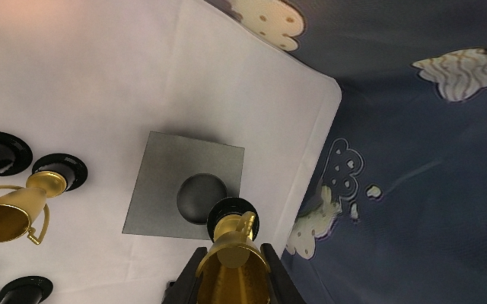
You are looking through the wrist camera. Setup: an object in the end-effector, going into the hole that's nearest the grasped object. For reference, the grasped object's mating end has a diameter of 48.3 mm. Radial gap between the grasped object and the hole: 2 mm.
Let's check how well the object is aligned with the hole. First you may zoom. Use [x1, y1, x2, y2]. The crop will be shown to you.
[130, 84, 350, 304]
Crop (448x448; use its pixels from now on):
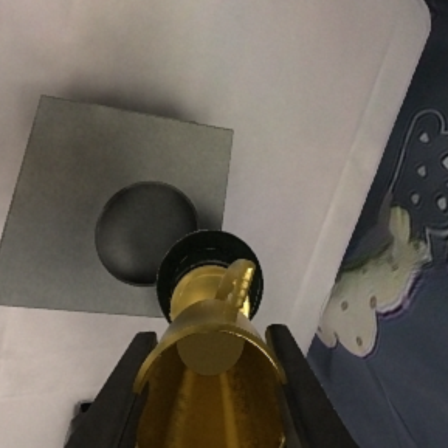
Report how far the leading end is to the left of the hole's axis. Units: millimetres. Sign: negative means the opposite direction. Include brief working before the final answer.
Leading end at (210, 284), hole at (149, 232)
Gap along the axis ≈ 22.7 mm
Pushed straight in, it lands at (202, 277)
Its miss has a component of 54.6 px right
Scale that way ≈ 1.98 px/mm
Offset = 54.6 / 1.98 = 27.6 mm
Final answer: -27.6
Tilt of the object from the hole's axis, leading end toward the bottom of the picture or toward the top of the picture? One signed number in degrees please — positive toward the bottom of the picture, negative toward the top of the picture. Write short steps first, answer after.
Leading end at (210, 284)
50 mm back along its center line: (210, 324)
If it were straight, that would be at (237, 305)
The difference has a component of 18.3 px toward the bottom of the picture
At about 3.41 px/mm, that's 18.3 / 3.41 = 5.4 mm
Its rear end leans asin(5.4 / 50) = 6° that way, so its leading end points toward the top of the picture
Final answer: -6
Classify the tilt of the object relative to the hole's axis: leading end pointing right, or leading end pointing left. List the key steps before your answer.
Leading end at (210, 284)
50 mm back along its center line: (210, 324)
If it were straight, that would be at (237, 305)
The difference has a component of 26.6 px left
At about 3.07 px/mm, that's 26.6 / 3.07 = 8.7 mm
Its rear end leans asin(8.7 / 50) = 10° that way, so its leading end points right
Final answer: right
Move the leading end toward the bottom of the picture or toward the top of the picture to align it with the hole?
up
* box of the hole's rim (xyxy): [94, 180, 200, 286]
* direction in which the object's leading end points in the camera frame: [-0.06, 0.14, 0.99]
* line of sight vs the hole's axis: 1°
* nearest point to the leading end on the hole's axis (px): (150, 232)
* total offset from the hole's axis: 35.7 mm
